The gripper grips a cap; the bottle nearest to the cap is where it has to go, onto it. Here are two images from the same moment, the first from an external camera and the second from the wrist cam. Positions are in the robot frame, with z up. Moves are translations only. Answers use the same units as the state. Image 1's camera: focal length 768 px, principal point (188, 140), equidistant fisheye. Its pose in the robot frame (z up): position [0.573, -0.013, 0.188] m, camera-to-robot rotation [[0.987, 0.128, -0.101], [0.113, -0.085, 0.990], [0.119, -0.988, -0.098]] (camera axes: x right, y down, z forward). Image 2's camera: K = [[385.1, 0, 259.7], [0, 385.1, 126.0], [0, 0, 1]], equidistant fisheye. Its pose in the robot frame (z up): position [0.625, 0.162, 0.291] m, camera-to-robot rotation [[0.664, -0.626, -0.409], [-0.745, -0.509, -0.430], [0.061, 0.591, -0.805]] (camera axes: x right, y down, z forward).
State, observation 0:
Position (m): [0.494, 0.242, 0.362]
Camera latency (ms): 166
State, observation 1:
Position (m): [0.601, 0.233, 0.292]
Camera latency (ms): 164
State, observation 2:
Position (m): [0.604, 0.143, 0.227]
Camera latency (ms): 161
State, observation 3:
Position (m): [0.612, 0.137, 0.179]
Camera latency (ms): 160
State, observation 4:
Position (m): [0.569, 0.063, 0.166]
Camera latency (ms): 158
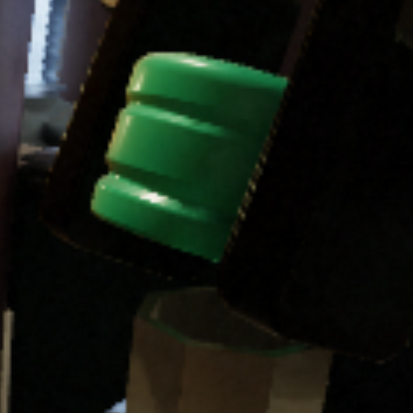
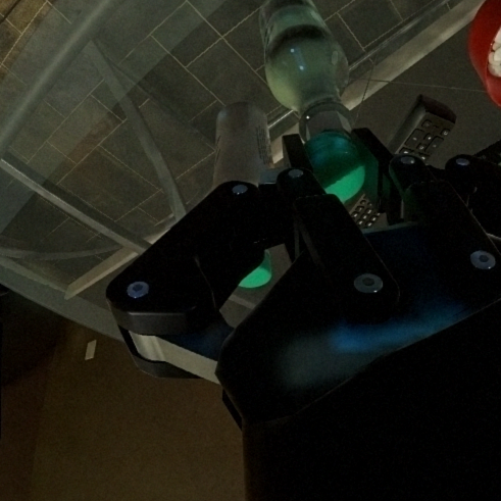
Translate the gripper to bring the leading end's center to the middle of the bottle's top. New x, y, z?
[0.572, 0.061, 0.159]
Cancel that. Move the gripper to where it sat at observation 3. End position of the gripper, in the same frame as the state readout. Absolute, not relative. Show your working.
Now at [0.569, 0.063, 0.166]
Move by [0.043, 0.074, 0.013]
x: 0.569 + 0.043 = 0.612
y: 0.063 + 0.074 = 0.137
z: 0.166 + 0.013 = 0.179
Answer: [0.612, 0.137, 0.179]
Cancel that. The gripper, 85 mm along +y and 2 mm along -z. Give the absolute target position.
[0.569, 0.148, 0.164]
